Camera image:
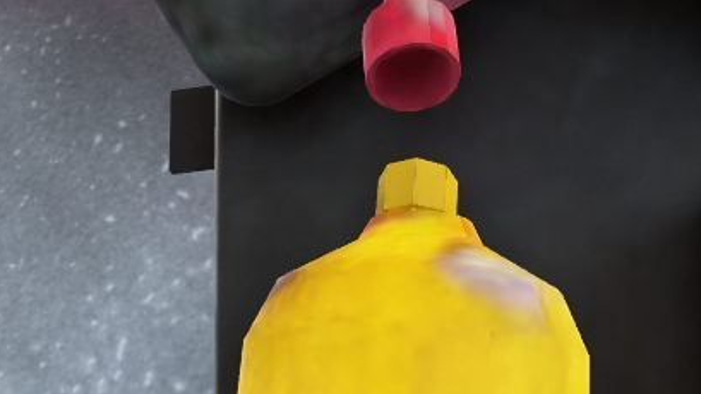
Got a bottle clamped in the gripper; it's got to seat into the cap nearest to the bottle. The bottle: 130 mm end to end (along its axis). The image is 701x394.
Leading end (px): [418, 181]
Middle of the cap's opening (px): [413, 79]
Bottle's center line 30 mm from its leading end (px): [407, 330]
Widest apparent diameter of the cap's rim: 81 px
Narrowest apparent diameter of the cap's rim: 61 px
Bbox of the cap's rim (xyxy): [372, 46, 453, 107]
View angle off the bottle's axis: 58.9 deg
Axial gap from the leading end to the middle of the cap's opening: 24.6 mm
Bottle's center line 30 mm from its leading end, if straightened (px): [429, 330]
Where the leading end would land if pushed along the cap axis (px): [410, 72]
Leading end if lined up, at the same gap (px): [421, 186]
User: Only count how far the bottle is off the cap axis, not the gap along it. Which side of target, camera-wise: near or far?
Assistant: Near.
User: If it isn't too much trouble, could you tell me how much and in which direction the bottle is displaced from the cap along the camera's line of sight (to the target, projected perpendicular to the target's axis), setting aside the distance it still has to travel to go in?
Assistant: 1.9 mm toward the camera
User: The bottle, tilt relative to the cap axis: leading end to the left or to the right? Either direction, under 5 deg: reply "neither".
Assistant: Right
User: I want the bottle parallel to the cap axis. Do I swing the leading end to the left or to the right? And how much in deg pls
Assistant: Left, 7.5 deg
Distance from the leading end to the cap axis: 2.0 mm
